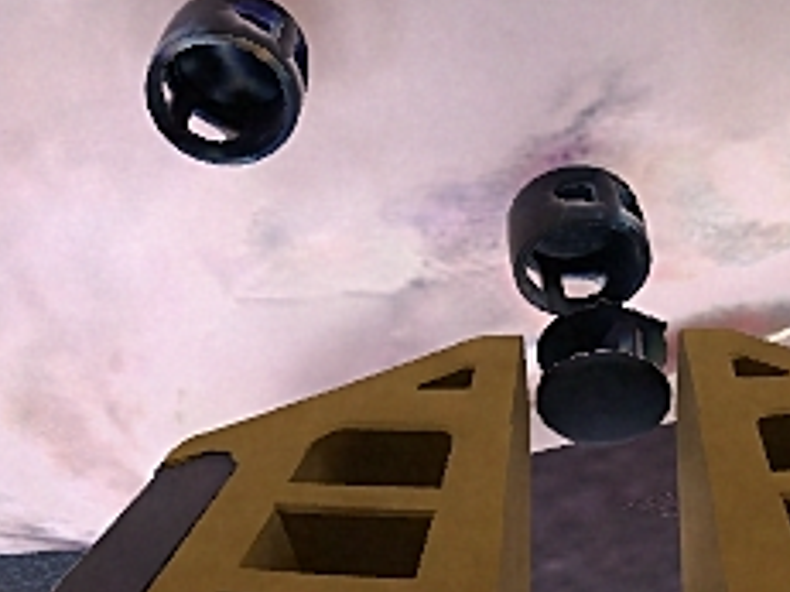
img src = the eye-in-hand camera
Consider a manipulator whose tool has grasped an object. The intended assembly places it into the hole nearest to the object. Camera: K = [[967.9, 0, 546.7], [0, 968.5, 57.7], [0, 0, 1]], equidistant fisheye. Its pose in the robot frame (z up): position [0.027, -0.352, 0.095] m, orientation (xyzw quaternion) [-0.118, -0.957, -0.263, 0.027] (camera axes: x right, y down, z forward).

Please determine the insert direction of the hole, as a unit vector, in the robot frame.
[0.00, 0.00, -1.00]
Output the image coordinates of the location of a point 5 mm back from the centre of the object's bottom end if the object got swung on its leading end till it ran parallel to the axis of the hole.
(610, 386)
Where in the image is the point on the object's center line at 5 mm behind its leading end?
(603, 386)
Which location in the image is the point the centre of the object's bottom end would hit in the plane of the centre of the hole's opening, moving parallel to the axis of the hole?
(580, 250)
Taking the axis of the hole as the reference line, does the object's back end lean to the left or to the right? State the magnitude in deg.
8 degrees left
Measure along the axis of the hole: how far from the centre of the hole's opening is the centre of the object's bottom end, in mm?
15.3 mm
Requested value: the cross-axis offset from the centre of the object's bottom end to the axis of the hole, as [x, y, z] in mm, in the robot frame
[0.2, 3.3, 0.0]
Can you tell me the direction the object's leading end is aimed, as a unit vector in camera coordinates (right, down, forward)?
[0.02, -0.50, 0.86]
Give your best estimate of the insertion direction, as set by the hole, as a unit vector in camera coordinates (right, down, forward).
[-0.11, -0.50, 0.86]
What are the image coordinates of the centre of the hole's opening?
(584, 271)
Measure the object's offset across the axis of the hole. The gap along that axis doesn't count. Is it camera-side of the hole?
Yes.
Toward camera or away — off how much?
3.3 mm toward the camera.
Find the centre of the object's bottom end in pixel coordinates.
(602, 349)
